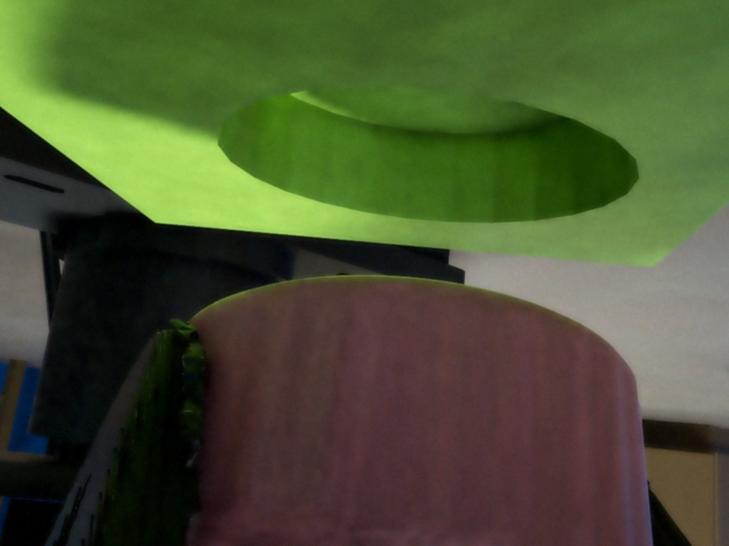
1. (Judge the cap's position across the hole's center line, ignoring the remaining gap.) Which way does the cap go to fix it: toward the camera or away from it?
Away from the camera, 5 mm.

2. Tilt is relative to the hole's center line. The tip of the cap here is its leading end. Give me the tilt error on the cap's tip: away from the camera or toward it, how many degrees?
Away from the camera, 17°
